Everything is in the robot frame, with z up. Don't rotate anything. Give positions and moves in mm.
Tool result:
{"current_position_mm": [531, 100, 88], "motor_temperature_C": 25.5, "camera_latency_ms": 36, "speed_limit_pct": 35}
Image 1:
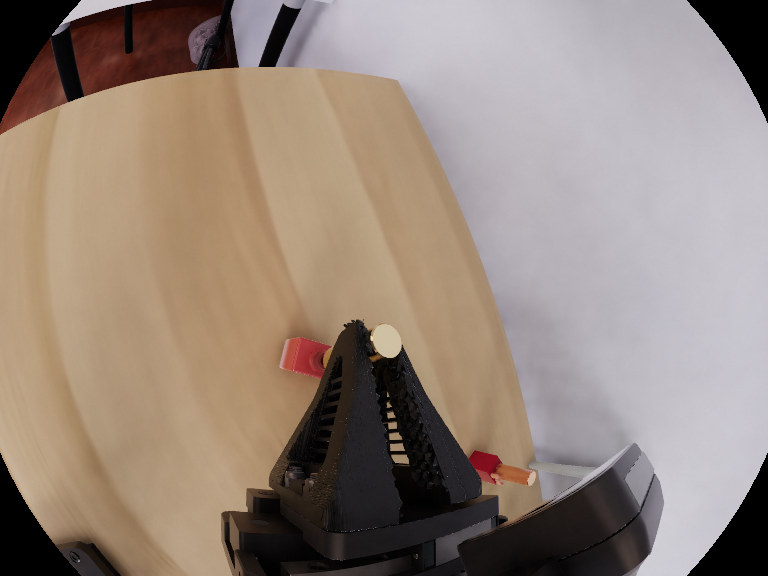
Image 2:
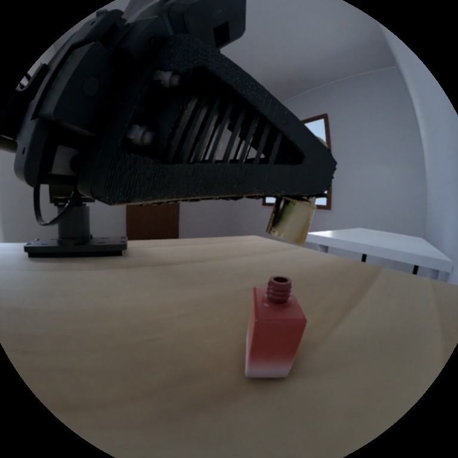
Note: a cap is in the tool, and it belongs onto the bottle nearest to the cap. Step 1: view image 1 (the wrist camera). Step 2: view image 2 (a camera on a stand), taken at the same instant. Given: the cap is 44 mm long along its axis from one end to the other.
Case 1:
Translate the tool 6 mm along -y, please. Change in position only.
[0, -6, 0]
